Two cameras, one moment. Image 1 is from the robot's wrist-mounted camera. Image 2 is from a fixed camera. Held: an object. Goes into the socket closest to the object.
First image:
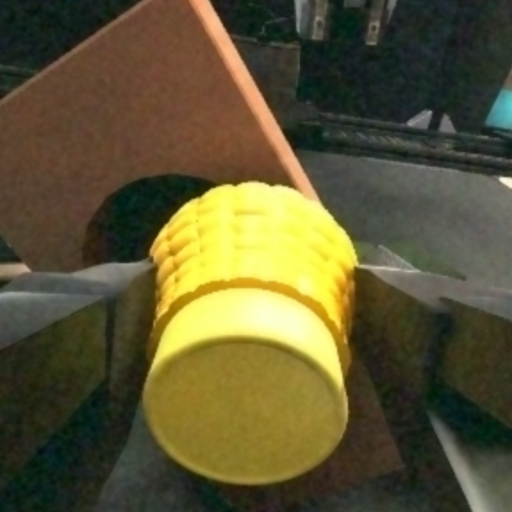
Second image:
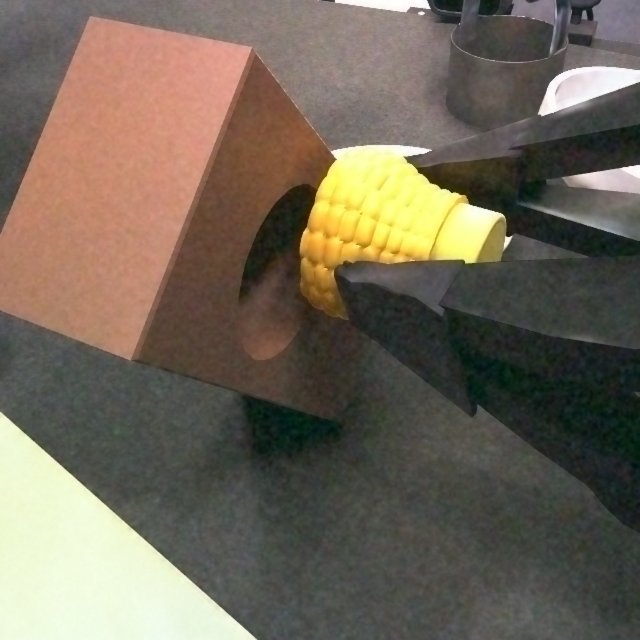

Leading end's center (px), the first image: (253, 271)
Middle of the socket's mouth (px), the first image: (178, 267)
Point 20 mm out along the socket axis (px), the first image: (159, 324)
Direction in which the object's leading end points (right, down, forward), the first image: [0.06, -0.40, 0.91]
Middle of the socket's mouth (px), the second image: (286, 273)
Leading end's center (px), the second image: (337, 227)
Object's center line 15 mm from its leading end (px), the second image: (396, 245)
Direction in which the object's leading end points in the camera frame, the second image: [-0.88, -0.31, 0.36]
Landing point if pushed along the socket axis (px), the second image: (317, 222)
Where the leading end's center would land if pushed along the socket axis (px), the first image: (253, 259)
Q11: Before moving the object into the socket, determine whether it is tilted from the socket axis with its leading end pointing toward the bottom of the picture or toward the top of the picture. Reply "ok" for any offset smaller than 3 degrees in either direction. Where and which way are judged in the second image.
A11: ok
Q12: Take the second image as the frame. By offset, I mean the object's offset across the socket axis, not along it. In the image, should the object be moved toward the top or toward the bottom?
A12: Bottom
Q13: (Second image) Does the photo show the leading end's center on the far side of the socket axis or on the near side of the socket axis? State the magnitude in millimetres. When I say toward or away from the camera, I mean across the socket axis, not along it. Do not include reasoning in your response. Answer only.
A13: 8.7 mm to the far side
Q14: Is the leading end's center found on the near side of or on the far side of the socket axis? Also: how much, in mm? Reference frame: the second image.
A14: 8.7 mm to the far side
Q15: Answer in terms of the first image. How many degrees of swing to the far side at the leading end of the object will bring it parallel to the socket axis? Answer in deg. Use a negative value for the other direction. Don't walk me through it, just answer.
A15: 1
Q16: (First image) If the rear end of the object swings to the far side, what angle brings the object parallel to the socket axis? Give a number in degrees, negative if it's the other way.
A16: -1
